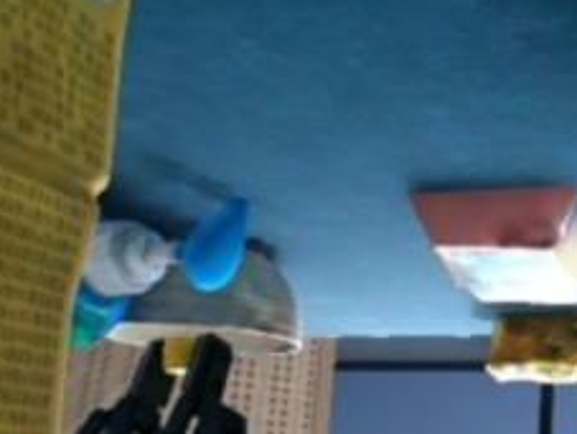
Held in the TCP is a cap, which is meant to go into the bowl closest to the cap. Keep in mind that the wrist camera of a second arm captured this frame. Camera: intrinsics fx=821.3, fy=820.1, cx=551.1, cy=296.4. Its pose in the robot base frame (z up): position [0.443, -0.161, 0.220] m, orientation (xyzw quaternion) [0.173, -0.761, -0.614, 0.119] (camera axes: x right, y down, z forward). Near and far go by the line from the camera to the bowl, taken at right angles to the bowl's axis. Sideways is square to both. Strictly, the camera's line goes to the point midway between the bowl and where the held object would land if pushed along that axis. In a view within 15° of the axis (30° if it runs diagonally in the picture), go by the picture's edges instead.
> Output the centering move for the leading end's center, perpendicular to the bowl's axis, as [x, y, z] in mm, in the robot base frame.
[-4.7, 5.9, 0.0]
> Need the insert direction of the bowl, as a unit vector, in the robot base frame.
[0.00, 0.00, -1.00]
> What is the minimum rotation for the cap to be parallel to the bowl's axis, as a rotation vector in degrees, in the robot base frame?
[-3, 3, 0]
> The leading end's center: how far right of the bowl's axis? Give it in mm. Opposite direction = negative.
-4.7
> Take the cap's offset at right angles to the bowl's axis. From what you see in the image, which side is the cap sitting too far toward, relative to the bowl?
The left
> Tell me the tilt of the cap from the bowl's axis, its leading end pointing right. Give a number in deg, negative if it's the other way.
-3
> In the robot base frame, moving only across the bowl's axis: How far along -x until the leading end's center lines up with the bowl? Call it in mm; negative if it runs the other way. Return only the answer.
4.7
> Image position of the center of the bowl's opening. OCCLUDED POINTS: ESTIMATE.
(202, 340)
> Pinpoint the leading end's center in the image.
(193, 341)
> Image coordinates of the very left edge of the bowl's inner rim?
(98, 331)
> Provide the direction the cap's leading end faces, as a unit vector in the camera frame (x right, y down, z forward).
[-0.04, -0.97, 0.24]
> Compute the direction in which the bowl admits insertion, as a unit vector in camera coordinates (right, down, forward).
[0.03, -0.98, 0.22]
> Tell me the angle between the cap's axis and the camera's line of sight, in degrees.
79
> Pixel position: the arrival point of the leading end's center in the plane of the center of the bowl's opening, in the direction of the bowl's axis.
(194, 338)
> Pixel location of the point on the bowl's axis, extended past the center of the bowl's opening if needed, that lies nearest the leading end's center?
(201, 343)
